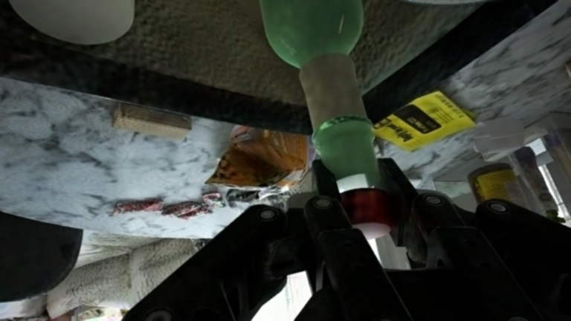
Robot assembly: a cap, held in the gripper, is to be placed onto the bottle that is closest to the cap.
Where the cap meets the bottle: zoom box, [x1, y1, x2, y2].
[310, 140, 420, 250]
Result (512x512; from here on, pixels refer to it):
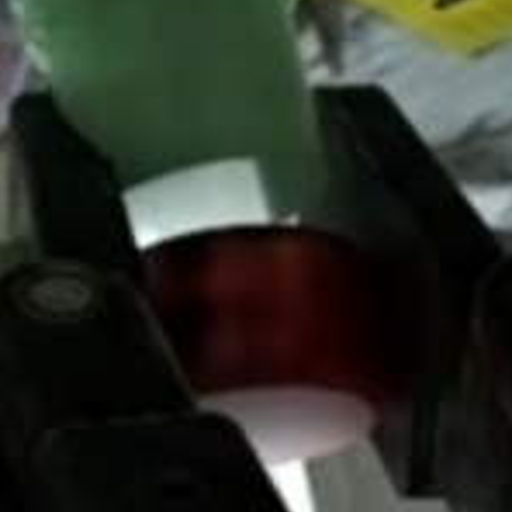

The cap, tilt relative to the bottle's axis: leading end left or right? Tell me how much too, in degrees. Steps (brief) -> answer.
Leading end at (224, 282)
10 mm back along its center line: (242, 392)
If it were straight, that would be at (252, 395)
The difference has a component of 9.2 px left
At about 12.17 px/mm, that's 9.2 / 12.17 = 0.8 mm
Its tail end leans asin(0.8 / 10) = 5° that way, so its leading end points right
Final answer: 5° right

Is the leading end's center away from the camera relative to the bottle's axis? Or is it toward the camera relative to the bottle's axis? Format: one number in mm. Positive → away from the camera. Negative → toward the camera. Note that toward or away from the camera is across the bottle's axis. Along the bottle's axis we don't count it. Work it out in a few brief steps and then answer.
Leading end at (224, 282), bottle at (207, 207)
Gap along the axis ≈ 6.8 mm
Pushed straight on, it lands at (207, 209)
Its miss has a component of 1.4 px away from the camera
Scale that way ≈ 3.74 px/mm
Offset = 1.4 / 3.74 = 0.4 mm
Final answer: 0.4

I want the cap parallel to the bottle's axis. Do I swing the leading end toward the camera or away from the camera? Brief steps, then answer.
If it were straight, the cap would be seen about 73° from end-on
It's seen about 67° from end-on
Its tail end leans 73 - 67 = 6° toward the camera, so its leading end points away from the camera
Final answer: Toward
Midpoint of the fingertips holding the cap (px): (185, 176)
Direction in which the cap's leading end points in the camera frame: [-0.05, -0.87, 0.50]
